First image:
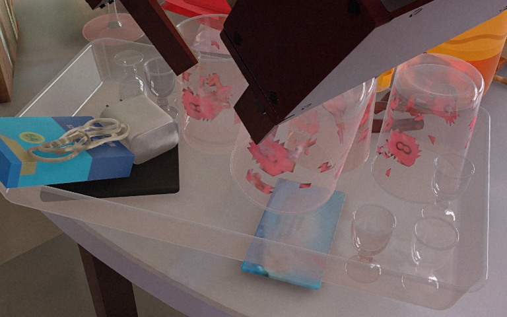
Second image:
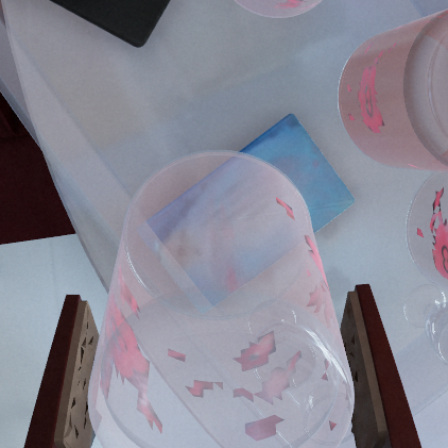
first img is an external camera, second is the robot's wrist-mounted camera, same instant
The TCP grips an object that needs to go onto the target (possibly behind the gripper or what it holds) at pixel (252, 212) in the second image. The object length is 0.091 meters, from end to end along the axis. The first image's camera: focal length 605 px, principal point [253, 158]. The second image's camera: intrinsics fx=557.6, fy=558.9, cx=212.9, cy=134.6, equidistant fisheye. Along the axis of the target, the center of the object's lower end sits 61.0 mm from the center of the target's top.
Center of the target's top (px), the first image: [298, 224]
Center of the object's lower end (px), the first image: [283, 169]
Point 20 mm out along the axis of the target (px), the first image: [299, 204]
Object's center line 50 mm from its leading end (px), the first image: [302, 117]
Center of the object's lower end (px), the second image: [217, 240]
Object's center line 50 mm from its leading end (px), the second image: [219, 320]
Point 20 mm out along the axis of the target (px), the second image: [255, 219]
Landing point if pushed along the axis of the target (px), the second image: [216, 212]
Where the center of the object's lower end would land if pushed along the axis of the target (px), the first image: [279, 234]
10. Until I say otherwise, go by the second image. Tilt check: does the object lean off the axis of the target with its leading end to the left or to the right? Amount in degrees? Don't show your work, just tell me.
0°
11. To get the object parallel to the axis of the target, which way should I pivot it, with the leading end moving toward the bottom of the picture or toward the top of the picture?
Down
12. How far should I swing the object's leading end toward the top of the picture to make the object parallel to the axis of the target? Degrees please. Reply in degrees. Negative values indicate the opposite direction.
-15
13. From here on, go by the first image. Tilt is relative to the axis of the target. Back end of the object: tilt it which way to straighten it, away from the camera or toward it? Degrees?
Away from the camera, 11°
